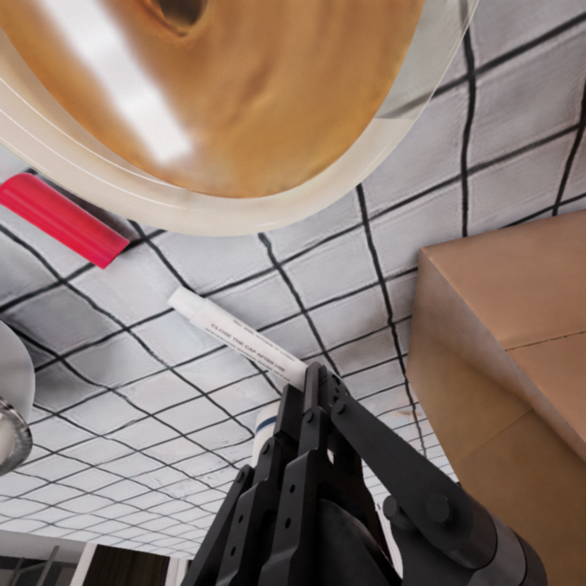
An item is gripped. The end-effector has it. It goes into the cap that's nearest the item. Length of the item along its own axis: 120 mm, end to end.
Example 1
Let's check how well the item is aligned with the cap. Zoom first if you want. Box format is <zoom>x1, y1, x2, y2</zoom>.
<zoom>70, 190, 260, 380</zoom>
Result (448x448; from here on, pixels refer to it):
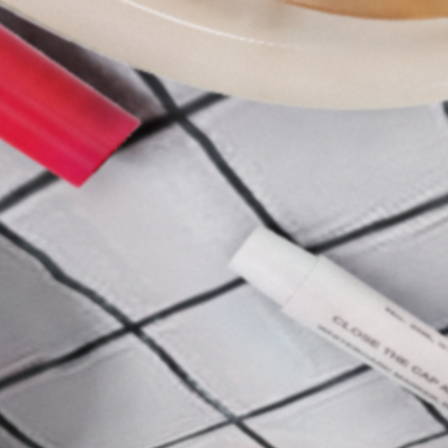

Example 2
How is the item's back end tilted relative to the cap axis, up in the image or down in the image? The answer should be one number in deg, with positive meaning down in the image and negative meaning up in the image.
-1

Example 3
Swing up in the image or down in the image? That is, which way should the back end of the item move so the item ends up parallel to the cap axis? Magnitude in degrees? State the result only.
down, 1 degree

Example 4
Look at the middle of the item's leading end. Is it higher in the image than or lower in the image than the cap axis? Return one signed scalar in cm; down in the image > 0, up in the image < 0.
0.0

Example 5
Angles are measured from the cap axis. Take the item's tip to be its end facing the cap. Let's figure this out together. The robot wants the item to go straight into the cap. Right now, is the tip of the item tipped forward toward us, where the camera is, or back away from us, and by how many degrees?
Back away from us, 14 degrees.

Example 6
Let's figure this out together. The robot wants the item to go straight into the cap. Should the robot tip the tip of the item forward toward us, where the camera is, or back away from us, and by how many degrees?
Forward toward us, 14 degrees.
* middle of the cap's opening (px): [110, 155]
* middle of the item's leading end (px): [243, 245]
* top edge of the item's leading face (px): [259, 224]
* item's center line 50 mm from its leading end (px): [429, 365]
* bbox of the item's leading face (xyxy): [226, 224, 259, 266]
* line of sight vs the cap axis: 89 degrees
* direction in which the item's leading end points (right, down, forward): [-0.75, -0.58, -0.31]
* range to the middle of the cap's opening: 13.2 cm
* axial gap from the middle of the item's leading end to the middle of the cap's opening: 2.9 cm
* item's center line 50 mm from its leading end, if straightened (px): [412, 357]
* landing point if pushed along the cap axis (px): [110, 156]
